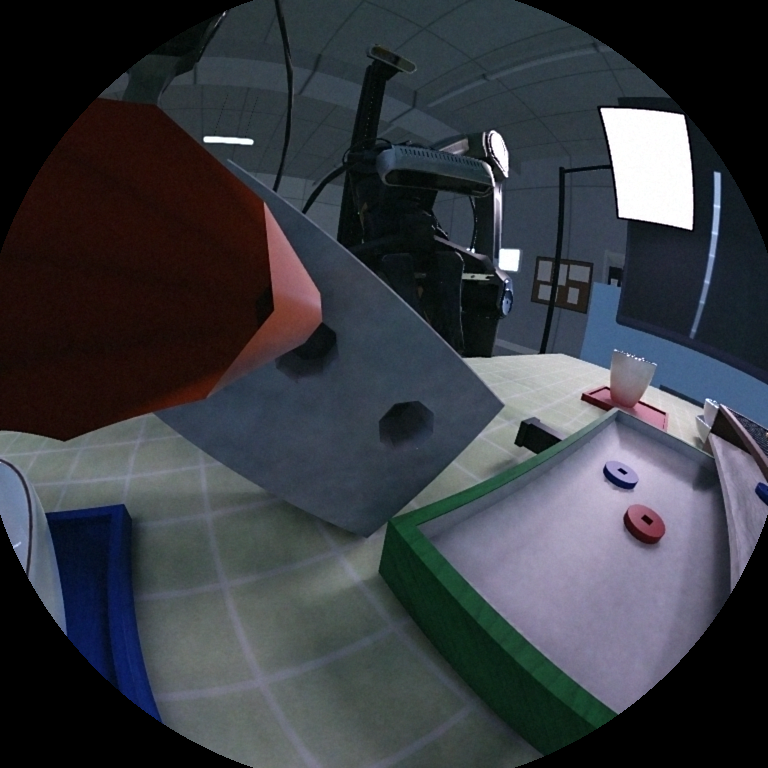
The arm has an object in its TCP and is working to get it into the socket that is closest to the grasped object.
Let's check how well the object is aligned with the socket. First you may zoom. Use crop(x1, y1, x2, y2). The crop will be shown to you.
crop(140, 170, 430, 460)
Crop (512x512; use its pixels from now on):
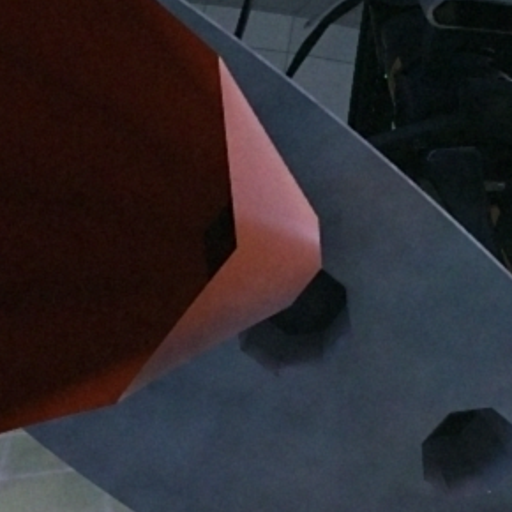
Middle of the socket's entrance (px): x=292, y=319
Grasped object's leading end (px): x=261, y=249
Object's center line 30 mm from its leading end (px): x=191, y=231
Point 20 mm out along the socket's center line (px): x=281, y=358
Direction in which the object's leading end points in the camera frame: [-0.16, -0.21, 0.97]
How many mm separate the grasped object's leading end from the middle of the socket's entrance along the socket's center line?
Can't tell exactly from nearly end-on: probably 6 to 17 mm. A look from the side would help.
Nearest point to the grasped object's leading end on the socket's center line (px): x=288, y=335
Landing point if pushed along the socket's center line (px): x=269, y=243
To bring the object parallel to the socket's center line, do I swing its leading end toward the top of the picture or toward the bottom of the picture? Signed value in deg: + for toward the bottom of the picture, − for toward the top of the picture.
-8
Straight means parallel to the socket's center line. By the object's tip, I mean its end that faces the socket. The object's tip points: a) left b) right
b
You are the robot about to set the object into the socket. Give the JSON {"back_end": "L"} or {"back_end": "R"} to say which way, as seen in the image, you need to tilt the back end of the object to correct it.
{"back_end": "R"}
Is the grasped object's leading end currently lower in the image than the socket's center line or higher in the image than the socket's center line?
Higher
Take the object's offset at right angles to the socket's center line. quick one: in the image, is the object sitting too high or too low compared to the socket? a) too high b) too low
a
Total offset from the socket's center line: 12.6 mm
